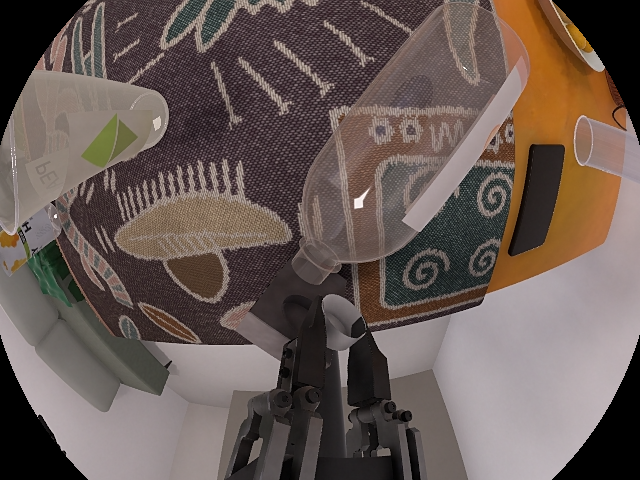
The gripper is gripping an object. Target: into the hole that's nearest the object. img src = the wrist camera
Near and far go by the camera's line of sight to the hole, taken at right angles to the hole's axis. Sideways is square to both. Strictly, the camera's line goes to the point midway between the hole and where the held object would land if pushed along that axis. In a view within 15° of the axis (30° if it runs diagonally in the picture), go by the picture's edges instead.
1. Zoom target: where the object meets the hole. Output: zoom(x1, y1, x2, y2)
zoom(250, 250, 410, 410)
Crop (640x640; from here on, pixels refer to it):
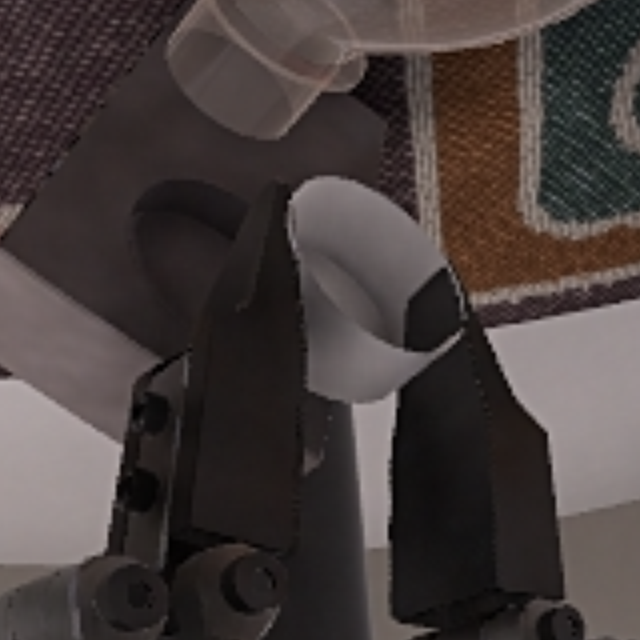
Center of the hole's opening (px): [225, 263]
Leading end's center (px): [318, 319]
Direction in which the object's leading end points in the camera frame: [-0.57, 0.73, 0.36]
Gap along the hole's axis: 7.0 mm
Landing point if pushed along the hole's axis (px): [292, 342]
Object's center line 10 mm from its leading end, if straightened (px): [358, 283]
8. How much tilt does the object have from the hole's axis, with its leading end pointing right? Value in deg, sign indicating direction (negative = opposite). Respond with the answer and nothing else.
0
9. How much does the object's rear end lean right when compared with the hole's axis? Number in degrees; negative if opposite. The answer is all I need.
0
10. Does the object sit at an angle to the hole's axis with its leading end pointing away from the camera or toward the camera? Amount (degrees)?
1° toward
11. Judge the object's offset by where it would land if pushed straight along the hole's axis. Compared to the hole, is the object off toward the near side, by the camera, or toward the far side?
Toward the near side, 2.1 mm.
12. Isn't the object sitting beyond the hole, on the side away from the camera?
No
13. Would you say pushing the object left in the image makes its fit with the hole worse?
No
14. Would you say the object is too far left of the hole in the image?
No
